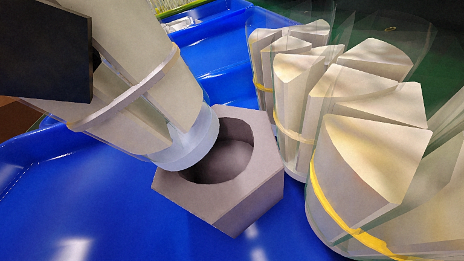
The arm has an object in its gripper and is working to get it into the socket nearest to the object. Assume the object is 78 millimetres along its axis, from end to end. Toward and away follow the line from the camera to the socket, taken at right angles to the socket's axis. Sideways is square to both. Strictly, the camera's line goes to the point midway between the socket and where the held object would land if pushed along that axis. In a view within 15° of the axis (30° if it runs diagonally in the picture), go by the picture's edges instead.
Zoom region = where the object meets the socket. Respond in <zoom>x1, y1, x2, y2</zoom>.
<zoom>90, 0, 320, 230</zoom>
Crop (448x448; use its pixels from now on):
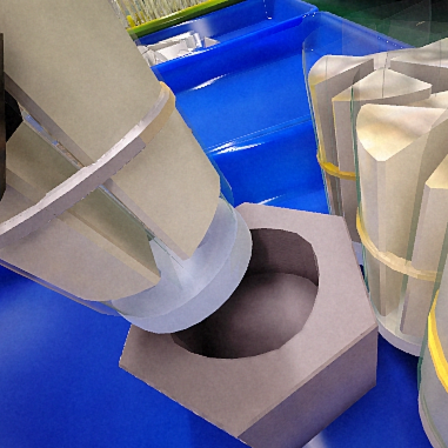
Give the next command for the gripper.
Tilt the object's tail end 10° to the right, pivoting on its leading end. Move the object 9.0 mm to the right and 6.5 mm nearer to the camera. Then guide it straight in.
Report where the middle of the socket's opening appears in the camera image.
(241, 282)
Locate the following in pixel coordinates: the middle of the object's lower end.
(191, 267)
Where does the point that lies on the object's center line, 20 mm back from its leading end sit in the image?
(135, 216)
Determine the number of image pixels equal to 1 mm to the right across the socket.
3.7
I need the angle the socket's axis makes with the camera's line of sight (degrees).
41°
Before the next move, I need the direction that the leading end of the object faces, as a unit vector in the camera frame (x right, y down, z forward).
[0.38, 0.57, 0.72]
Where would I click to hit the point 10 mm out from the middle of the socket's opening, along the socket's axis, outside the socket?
(228, 259)
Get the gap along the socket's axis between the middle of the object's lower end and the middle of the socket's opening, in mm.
8.1 mm
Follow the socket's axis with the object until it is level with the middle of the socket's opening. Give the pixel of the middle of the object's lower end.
(203, 285)
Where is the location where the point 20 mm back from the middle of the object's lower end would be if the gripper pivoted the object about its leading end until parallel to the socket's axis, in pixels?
(149, 209)
